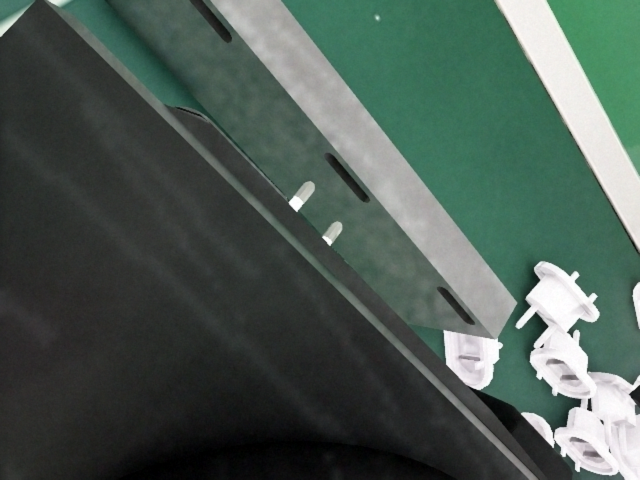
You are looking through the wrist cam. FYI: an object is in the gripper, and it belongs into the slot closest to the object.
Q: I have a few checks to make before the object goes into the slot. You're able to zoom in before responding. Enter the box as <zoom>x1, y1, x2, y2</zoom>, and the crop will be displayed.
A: <zoom>260, 90, 430, 260</zoom>
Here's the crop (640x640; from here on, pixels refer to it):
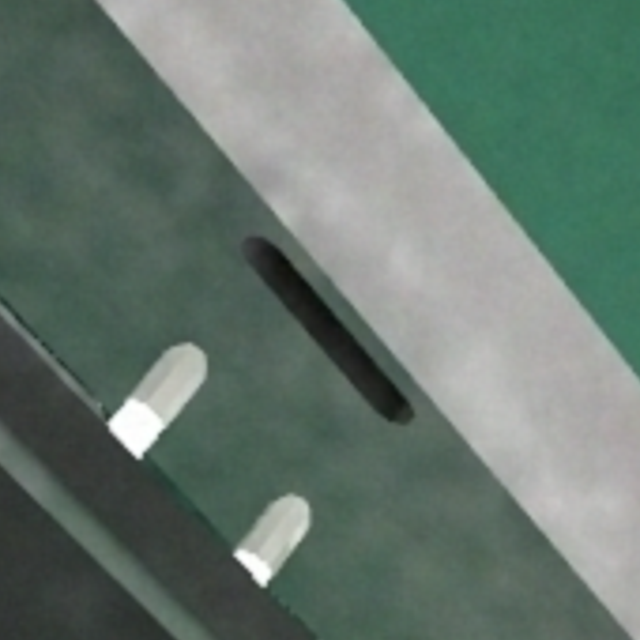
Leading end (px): (248, 430)
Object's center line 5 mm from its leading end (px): (215, 472)
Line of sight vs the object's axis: 63 degrees
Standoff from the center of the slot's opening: 16 mm
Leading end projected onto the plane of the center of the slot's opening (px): (355, 304)
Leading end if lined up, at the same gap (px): (225, 454)

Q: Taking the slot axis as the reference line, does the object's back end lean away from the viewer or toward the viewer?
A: Toward

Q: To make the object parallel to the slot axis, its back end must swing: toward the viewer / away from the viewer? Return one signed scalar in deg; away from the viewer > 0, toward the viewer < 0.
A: 3

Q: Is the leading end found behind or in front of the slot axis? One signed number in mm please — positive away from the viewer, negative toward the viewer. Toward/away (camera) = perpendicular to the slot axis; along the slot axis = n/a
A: -7

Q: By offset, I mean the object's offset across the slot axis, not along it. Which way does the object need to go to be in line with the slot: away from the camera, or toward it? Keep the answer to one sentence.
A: It needs to go away from the camera.

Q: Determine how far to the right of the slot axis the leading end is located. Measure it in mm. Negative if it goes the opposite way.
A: 0

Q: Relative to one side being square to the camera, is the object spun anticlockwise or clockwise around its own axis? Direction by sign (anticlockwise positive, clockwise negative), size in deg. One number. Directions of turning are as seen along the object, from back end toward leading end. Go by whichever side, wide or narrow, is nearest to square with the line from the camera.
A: -34

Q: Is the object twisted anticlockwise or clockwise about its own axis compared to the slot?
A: Clockwise

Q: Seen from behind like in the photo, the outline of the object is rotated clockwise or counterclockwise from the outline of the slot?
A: clockwise
